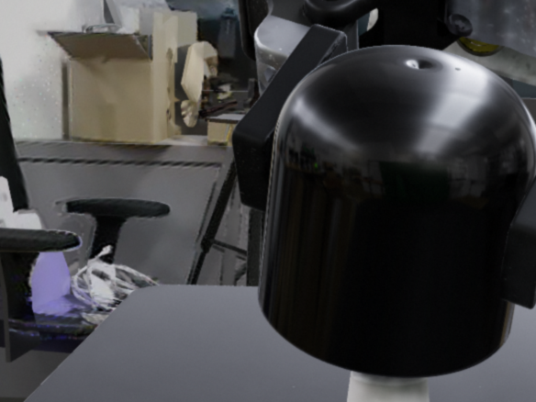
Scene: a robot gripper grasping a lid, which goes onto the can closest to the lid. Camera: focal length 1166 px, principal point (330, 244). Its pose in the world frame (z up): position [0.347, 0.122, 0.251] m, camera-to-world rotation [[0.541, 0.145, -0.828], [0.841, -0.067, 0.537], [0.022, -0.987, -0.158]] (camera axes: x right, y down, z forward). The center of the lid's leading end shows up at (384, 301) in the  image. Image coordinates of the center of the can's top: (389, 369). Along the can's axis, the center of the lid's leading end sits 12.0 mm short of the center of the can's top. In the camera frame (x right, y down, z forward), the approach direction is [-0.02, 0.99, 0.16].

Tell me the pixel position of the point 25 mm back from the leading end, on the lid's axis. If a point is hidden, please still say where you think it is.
(400, 196)
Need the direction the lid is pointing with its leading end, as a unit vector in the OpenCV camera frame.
[-0.10, 0.86, 0.50]
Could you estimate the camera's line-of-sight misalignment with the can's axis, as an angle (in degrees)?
75
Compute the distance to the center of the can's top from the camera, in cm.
23.9 cm
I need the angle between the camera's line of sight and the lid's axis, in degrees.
58
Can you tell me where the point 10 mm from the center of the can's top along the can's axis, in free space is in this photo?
(390, 321)
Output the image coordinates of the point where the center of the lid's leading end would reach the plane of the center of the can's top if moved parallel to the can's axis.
(383, 357)
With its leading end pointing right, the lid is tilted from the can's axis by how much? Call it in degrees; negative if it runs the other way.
-6
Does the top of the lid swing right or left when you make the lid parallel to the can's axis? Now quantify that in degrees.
6° left
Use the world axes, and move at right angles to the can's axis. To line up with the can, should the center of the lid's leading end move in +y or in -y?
-y
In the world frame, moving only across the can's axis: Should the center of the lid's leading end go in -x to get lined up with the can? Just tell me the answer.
No
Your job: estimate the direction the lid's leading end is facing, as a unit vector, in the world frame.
[-0.34, 0.12, -0.93]
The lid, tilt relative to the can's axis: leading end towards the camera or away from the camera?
Away
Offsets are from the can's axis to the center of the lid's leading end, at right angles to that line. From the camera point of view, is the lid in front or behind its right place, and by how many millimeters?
Behind, 9.6 mm
